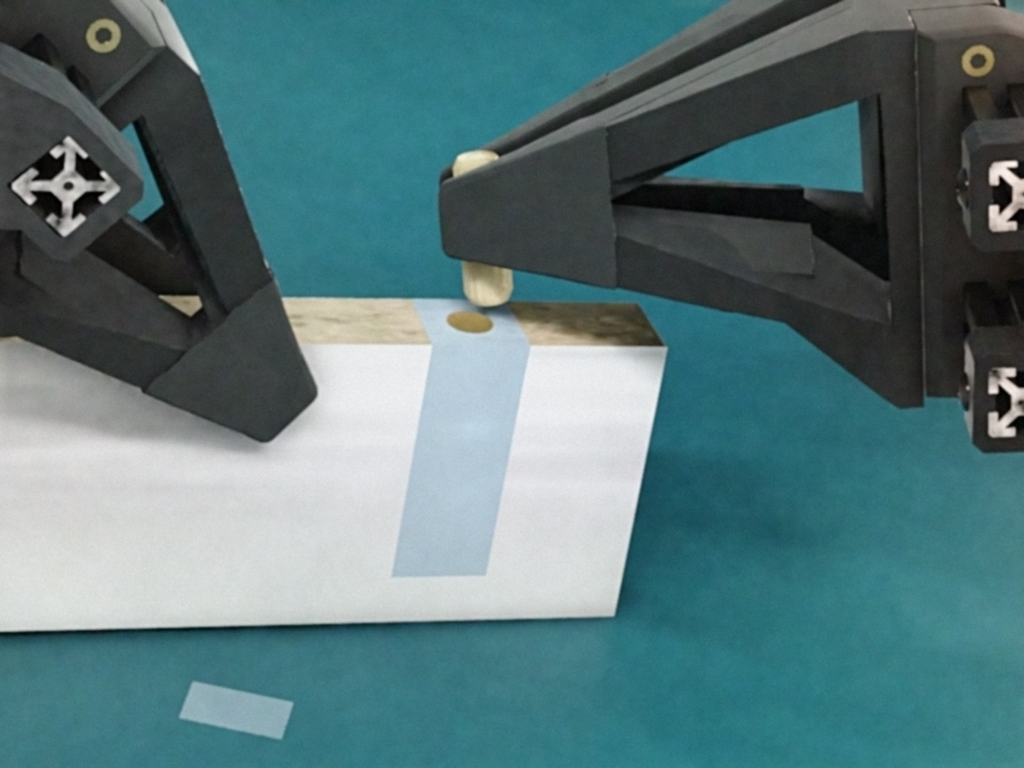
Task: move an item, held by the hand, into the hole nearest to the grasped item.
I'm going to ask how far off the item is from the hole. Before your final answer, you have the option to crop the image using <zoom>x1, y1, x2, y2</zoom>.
<zoom>340, 80, 630, 370</zoom>
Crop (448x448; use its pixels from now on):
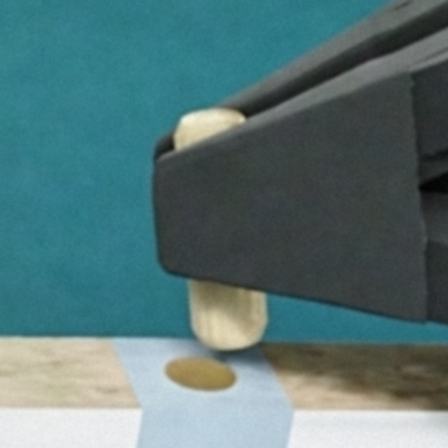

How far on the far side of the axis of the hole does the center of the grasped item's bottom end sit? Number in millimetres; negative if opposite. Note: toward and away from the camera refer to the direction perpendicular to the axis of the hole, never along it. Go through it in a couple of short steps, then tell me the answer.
Lower end at x=230, y=338, hole at x=200, y=374
Gap along the axis ≈ 2.9 mm
Pushed straight in, it lands at x=227, y=362
Its miss has a component of 16.1 px to the far side
Scale that way ≈ 4.17 px/mm
Offset = 16.1 / 4.17 = 3.9 mm
=> +3.9

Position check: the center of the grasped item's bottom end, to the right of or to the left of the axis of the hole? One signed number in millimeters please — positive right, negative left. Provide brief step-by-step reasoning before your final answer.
Lower end at x=230, y=338, hole at x=200, y=374
Gap along the axis ≈ 2.9 mm
Pushed straight in, it lands at x=227, y=362
Its miss has a component of 25.0 px right
Scale that way ≈ 9.26 px/mm
Offset = 25.0 / 9.26 = 2.7 mm
=> +2.7

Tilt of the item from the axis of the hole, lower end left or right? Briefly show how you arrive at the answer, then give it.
Lower end at x=230, y=338
20 mm back along its center line: x=215, y=161
If it were straight, that would be at x=255, y=170
The difference has a component of 41.5 px left
At about 9.43 px/mm, that's 41.5 / 9.43 = 4.4 mm
Its tail end leans asin(4.4 / 20) = 13° that way, so its lower end points right
=> Right

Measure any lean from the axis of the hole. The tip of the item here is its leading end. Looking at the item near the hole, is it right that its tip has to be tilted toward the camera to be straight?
No

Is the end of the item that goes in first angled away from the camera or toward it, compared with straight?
toward
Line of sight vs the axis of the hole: 63 degrees
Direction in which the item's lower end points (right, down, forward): [0.08, 0.93, 0.36]
